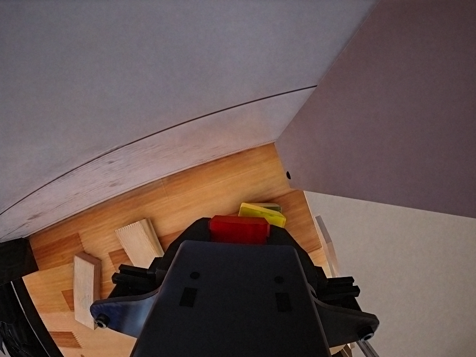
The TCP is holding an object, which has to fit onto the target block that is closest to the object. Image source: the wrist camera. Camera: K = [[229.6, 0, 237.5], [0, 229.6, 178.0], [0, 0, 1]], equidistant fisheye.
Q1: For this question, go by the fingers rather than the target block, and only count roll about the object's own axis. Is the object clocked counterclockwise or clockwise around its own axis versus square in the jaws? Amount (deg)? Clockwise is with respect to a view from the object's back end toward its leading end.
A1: 0°
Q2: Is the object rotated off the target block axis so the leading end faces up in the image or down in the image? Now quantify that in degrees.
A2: Down, 2°
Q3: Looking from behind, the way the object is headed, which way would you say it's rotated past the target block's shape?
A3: Counterclockwise.
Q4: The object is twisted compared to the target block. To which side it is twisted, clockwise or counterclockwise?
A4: Counterclockwise
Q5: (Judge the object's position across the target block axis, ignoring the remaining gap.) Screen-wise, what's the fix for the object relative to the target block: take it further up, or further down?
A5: Take it further up on the screen.
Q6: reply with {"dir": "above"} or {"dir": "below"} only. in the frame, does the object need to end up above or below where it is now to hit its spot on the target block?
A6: {"dir": "above"}
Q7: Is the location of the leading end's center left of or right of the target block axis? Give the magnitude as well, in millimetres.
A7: Left, 11.7 mm
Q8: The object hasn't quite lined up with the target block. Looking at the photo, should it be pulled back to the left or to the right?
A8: It should be pulled back to the right.
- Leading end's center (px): (238, 239)
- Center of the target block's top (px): (257, 234)
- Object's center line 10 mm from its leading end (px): (238, 243)
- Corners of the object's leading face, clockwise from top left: (214, 214), (264, 217), (261, 262), (213, 260)
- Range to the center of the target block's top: 14.1 cm
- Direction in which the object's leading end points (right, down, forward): [0.01, 0.05, 1.00]
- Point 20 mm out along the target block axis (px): (259, 243)
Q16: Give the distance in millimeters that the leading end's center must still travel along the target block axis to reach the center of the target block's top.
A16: Unclear when looking along the axis: about 1 to 16 mm. A look from the side would settle it.
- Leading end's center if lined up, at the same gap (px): (258, 236)
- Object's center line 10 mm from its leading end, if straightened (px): (238, 243)
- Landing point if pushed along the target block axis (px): (238, 237)
